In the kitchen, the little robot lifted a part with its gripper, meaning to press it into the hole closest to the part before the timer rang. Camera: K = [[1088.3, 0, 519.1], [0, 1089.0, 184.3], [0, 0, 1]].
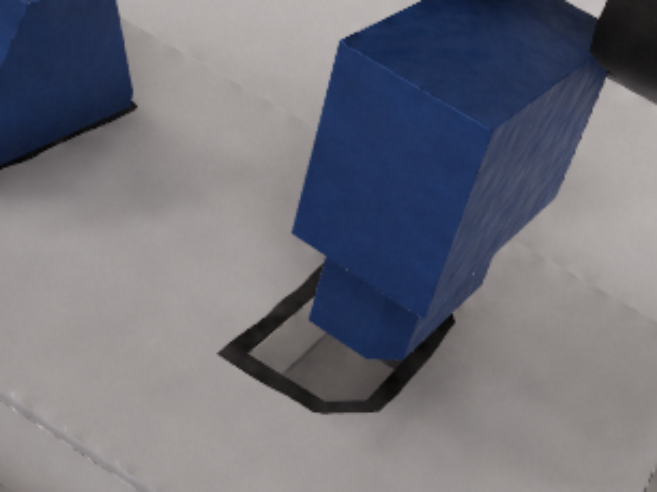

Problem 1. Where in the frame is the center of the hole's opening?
[358, 326]

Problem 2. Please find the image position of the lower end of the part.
[406, 296]

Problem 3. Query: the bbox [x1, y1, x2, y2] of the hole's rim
[250, 252, 440, 400]

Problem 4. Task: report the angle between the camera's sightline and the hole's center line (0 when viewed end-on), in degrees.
50°

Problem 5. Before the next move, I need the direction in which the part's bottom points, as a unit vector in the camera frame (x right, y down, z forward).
[-0.30, 0.77, 0.56]

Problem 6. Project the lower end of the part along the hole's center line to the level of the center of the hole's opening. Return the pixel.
[389, 339]

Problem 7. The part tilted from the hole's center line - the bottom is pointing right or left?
right

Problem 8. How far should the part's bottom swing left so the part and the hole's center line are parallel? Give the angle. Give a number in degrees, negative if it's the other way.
2

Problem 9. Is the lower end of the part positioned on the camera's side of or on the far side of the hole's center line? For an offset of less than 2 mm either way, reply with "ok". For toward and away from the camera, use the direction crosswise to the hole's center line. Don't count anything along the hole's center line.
ok

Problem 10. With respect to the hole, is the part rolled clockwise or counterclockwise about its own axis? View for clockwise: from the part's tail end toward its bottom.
clockwise

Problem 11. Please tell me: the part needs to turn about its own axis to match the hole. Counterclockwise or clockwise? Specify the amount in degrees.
counterclockwise, 4°

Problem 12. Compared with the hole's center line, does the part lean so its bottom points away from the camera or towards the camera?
away

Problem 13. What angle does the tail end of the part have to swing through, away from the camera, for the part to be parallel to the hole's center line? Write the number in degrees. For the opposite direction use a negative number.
4
